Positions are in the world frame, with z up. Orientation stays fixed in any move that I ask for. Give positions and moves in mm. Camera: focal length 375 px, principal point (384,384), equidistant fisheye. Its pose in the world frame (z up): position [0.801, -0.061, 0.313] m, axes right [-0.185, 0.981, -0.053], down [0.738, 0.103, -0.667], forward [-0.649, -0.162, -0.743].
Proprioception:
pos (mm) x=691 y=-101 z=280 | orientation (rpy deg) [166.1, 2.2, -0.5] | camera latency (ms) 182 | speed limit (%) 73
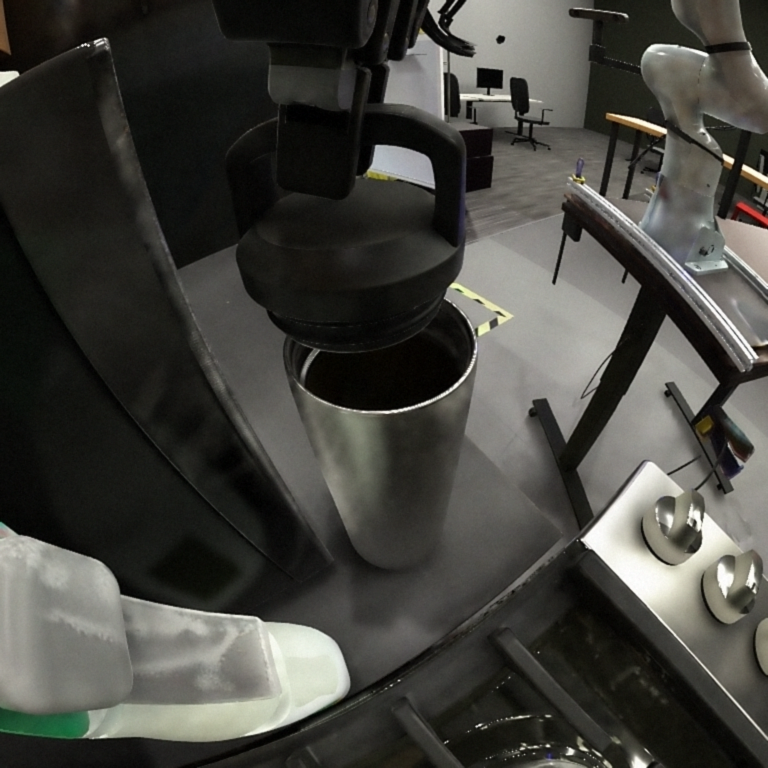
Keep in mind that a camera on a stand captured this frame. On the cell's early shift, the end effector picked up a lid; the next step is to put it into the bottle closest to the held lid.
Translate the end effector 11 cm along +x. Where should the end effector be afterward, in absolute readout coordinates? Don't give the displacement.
x=801 y=-101 z=280

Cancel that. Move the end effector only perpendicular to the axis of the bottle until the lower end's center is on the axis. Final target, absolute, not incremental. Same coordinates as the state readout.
x=698 y=-92 z=280
